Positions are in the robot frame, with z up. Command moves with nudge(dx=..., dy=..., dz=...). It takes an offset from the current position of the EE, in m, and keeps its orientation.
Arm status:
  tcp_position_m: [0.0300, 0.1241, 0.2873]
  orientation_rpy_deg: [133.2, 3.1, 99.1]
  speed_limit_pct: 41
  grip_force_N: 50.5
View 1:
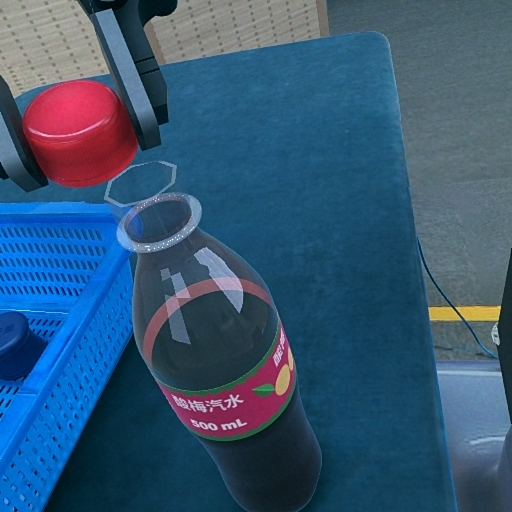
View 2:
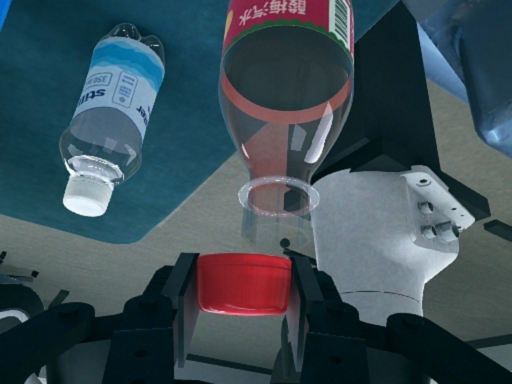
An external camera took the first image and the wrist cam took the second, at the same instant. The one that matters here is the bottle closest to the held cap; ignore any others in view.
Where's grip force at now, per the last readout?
50.5 N
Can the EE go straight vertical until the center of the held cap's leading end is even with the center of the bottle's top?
nudge(dx=0.0000, dy=0.0000, dz=-0.0127)
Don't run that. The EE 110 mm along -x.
nudge(dx=-0.1100, dy=0.0000, dz=0.0000)
